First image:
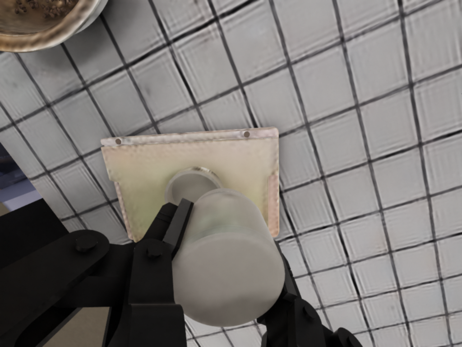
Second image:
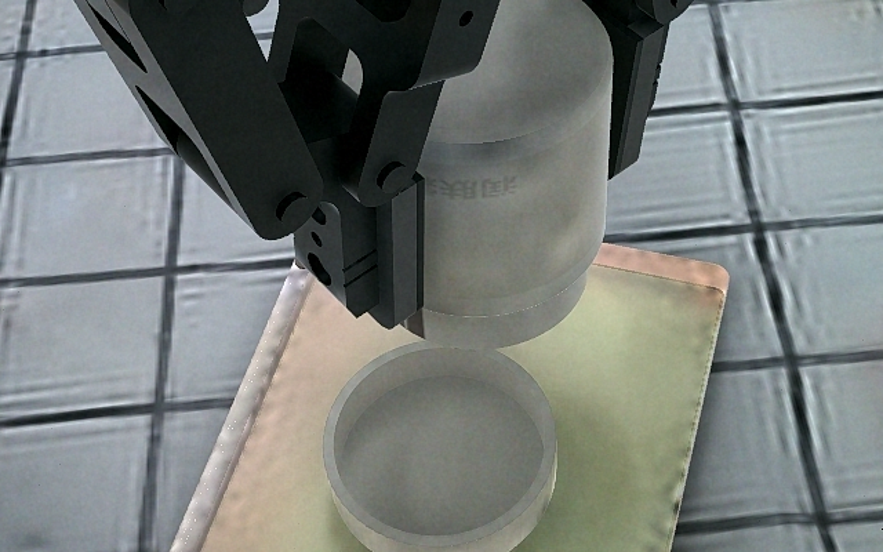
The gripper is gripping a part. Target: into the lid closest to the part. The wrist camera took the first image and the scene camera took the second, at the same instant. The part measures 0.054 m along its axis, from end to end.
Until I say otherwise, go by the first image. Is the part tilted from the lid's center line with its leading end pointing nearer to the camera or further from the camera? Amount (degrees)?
further, 4°
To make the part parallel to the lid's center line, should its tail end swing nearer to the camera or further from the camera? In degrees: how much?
further, 4°
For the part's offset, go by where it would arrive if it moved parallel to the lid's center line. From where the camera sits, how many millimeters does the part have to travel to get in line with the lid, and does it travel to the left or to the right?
24.3 mm, to the left
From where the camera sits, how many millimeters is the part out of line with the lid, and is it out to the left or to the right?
24.3 mm, to the right
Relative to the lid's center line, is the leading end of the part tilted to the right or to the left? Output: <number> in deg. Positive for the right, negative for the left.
-6
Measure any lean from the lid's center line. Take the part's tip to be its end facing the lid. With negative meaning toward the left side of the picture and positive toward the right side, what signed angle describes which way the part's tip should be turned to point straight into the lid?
+6°
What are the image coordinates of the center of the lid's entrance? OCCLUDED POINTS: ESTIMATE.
(193, 199)
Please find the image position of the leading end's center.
(223, 218)
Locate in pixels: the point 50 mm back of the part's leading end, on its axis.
(227, 277)
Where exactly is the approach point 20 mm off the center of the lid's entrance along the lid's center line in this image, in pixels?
(187, 211)
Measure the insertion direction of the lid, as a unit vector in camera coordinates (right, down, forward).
[0.05, -0.30, 0.95]
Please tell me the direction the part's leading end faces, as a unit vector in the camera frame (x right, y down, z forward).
[-0.07, -0.27, 0.96]
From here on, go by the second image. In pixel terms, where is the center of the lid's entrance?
(438, 437)
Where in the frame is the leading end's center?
(480, 266)
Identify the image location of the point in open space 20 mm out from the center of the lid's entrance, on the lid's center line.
(431, 386)
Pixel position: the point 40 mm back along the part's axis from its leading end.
(473, 110)
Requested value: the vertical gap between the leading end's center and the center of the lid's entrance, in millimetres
25.5 mm
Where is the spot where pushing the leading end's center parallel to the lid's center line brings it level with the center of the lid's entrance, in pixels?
(485, 337)
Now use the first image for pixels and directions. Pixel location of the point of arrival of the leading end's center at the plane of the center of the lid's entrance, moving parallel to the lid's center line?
(226, 201)
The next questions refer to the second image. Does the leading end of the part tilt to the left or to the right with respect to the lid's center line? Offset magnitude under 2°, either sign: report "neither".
neither
